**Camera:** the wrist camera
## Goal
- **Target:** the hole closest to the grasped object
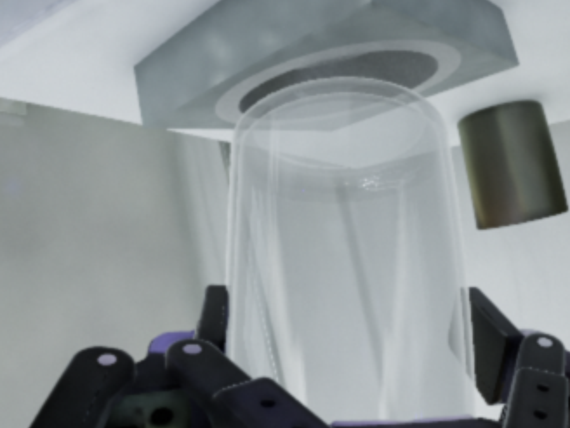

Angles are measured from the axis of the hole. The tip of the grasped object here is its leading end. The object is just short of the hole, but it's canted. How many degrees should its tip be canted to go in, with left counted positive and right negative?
+8°
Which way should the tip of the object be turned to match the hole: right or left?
Left
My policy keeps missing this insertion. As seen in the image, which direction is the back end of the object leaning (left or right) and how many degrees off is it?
Left, 8 degrees
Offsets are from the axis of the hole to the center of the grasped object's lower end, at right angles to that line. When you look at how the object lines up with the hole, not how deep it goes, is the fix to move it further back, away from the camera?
Yes
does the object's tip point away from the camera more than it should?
yes
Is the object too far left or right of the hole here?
left
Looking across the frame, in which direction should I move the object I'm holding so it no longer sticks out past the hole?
To the right.
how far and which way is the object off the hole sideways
3.6 mm left
